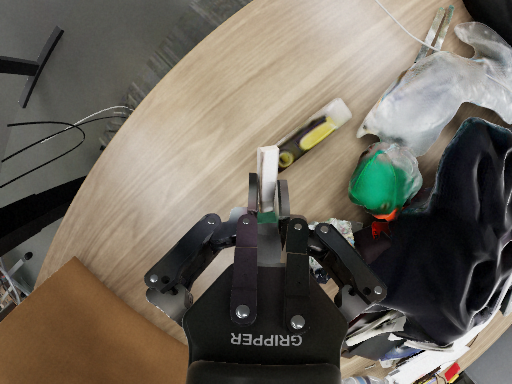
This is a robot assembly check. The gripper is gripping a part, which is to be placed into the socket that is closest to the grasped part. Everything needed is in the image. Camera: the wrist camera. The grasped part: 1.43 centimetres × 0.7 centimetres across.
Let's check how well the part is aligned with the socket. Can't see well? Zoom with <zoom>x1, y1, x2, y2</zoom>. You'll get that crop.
<zoom>220, 150, 320, 250</zoom>
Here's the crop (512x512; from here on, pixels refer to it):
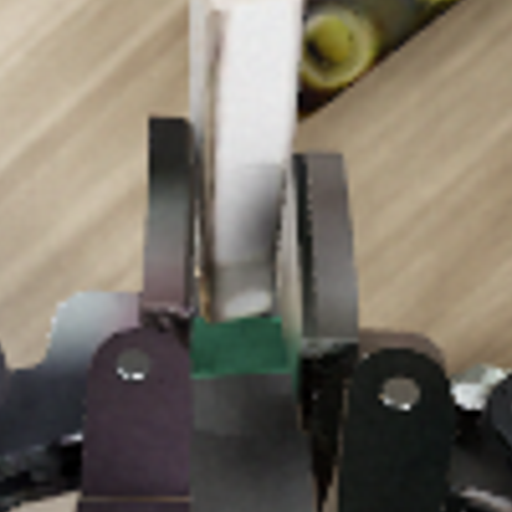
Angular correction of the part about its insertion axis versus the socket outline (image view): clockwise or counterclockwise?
clockwise
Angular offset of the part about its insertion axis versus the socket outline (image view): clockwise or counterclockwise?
counterclockwise
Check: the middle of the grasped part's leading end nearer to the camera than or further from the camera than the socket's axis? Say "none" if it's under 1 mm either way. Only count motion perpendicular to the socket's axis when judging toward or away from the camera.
none
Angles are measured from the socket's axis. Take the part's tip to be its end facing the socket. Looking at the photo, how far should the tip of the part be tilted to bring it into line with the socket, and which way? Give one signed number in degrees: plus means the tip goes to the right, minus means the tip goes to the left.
2°
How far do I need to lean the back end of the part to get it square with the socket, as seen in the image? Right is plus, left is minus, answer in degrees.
-2°
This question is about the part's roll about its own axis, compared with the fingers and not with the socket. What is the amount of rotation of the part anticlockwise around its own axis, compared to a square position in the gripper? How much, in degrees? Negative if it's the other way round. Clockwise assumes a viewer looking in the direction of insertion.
21
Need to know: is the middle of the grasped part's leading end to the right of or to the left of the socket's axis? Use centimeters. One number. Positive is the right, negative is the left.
-0.15
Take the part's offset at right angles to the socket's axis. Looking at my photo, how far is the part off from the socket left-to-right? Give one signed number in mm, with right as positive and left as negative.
-1.5 mm
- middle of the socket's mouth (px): [244, 345]
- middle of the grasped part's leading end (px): [235, 309]
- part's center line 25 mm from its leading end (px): [241, 187]
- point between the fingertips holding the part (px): [246, 166]
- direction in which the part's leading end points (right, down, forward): [-0.01, 0.78, 0.63]
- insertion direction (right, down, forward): [0.03, 0.79, 0.61]
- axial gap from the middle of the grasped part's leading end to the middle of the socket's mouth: 0.80 cm
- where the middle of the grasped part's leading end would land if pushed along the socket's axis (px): [235, 345]
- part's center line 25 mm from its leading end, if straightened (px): [234, 186]
